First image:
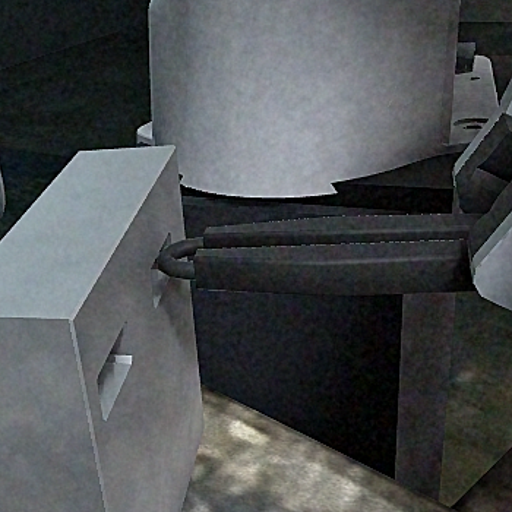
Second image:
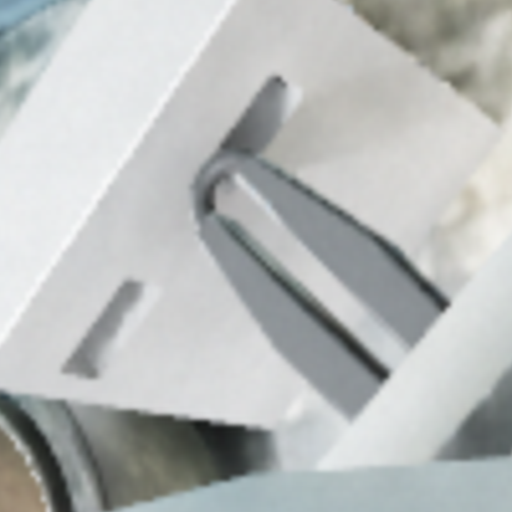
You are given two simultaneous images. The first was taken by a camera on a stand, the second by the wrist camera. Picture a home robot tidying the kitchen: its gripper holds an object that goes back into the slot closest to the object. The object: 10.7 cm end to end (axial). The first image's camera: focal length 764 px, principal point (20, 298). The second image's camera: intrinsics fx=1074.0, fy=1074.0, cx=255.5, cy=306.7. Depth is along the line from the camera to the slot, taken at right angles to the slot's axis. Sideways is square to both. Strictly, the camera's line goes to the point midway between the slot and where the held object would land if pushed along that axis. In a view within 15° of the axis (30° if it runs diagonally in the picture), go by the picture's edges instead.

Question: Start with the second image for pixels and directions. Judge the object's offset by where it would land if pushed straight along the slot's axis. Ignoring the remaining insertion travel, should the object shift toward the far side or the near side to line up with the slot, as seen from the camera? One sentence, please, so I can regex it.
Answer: It should shift toward the far side.
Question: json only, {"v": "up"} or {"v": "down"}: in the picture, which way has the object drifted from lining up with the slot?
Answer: {"v": "down"}
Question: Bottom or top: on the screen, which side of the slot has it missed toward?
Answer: bottom
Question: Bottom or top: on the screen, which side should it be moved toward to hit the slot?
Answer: top
